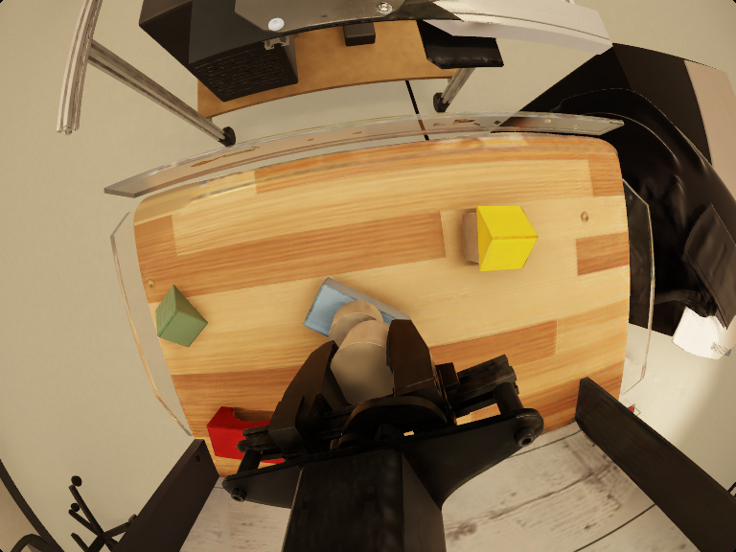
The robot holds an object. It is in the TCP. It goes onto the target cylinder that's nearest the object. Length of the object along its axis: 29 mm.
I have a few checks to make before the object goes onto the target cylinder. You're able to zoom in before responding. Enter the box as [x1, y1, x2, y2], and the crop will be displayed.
[280, 270, 450, 440]
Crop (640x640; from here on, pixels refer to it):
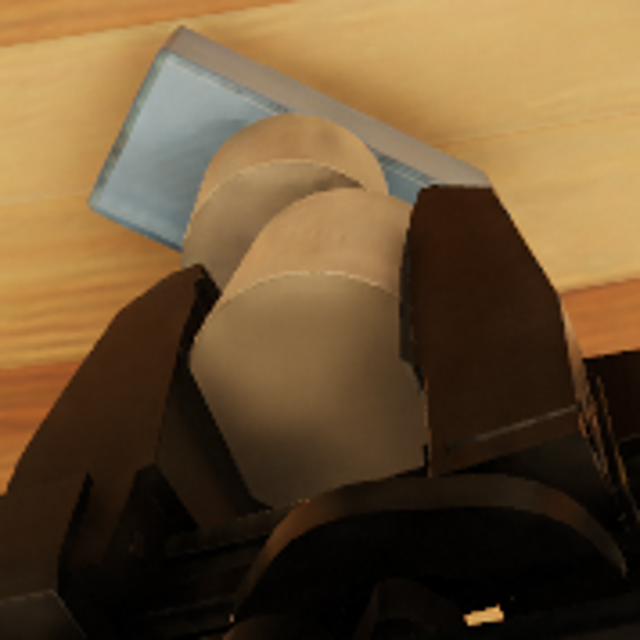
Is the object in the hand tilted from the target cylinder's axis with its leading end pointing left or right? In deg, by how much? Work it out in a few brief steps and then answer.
Leading end at (354,297)
20 mm back along its center line: (333,364)
If it were straight, that would be at (362,362)
The difference has a component of 29.5 px left
At about 9.31 px/mm, that's 29.5 / 9.31 = 3.2 mm
Its rear end leans asin(3.2 / 20) = 9° that way, so its leading end points right
Answer: Right, 9°
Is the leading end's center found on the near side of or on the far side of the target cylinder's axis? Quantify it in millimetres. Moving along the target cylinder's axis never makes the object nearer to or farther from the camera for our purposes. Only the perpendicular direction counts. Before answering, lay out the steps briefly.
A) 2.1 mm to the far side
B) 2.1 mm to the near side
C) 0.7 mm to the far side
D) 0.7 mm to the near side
Leading end at (354,297), target cylinder at (292,269)
Gap along the axis ≈ 5.6 mm
Pushed straight on, it lands at (353,282)
Its miss has a component of 15.2 px to the far side
Scale that way ≈ 7.37 px/mm
Offset = 15.2 / 7.37 = 2.1 mm
Answer: A
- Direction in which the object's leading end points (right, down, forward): [0.14, -0.14, 0.98]
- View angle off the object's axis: 23°
